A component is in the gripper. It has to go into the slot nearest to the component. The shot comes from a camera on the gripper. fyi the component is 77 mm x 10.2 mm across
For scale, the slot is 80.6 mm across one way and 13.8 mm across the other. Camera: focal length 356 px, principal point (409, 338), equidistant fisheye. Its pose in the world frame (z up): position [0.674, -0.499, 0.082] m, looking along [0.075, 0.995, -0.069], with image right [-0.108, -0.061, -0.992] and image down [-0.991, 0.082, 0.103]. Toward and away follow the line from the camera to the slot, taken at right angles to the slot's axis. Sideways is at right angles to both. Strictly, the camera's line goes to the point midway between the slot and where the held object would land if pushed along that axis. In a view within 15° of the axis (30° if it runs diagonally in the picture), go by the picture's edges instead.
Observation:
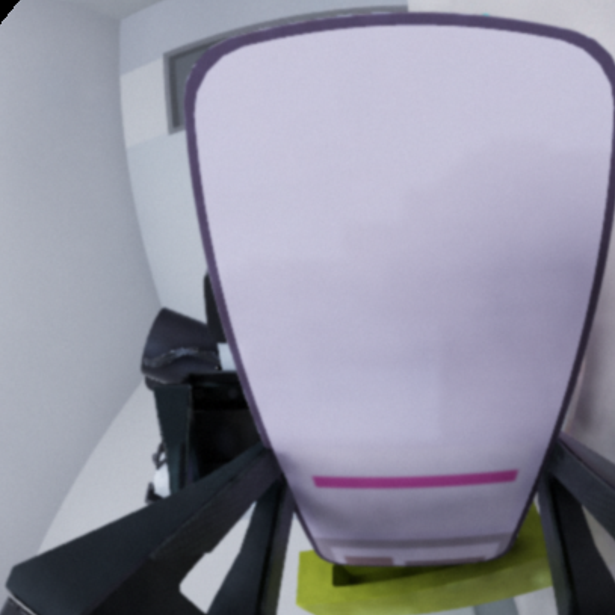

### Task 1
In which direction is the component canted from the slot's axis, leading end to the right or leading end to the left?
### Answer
left
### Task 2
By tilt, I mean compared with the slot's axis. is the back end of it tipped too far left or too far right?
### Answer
right
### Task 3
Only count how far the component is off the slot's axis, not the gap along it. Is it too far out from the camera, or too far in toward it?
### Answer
Too far in toward the camera, 1.6 mm.
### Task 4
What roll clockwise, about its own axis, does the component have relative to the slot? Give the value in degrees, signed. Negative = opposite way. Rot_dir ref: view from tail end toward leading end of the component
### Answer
6
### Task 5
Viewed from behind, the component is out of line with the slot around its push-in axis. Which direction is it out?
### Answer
Clockwise
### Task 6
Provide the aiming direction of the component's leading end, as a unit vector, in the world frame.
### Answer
[-0.81, 0.58, 0.04]
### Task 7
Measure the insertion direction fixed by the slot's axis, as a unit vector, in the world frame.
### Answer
[-0.80, 0.56, -0.21]
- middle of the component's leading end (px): (413, 557)
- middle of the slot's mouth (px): (417, 560)
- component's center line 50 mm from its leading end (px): (412, 493)
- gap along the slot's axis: 8.2 mm
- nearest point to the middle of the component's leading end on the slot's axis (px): (412, 553)
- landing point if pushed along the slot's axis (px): (418, 563)
